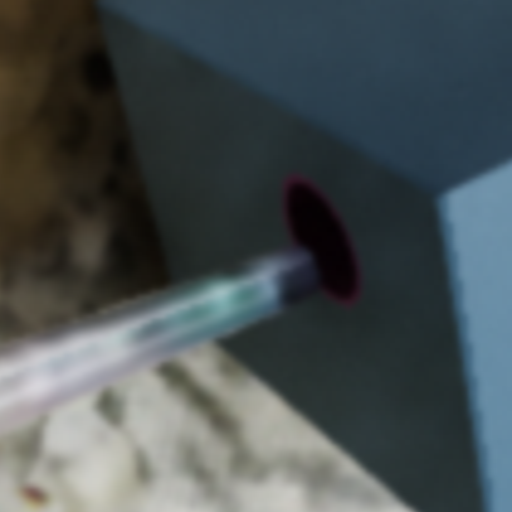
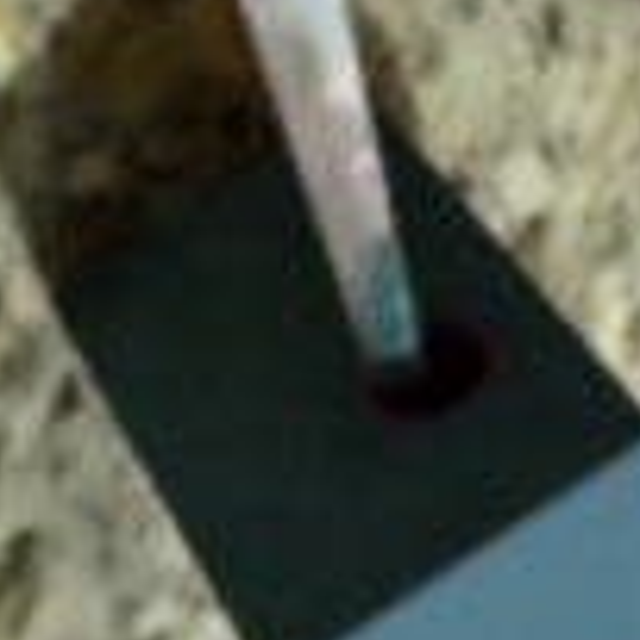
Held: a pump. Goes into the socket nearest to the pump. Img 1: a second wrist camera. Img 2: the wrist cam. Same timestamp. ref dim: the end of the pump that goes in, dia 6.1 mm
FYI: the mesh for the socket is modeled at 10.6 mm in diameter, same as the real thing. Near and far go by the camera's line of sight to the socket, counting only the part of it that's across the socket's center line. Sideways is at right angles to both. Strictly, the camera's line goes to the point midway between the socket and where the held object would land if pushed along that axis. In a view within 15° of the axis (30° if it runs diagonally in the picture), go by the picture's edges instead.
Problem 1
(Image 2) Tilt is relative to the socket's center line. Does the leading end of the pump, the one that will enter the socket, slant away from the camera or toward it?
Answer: away
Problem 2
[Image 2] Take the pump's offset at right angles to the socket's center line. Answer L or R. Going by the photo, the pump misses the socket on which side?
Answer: L
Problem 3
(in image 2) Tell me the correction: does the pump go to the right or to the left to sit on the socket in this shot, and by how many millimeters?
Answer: To the right, 2 millimeters
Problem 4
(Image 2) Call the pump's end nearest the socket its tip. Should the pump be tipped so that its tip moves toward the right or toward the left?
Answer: Its tip should move toward the right.
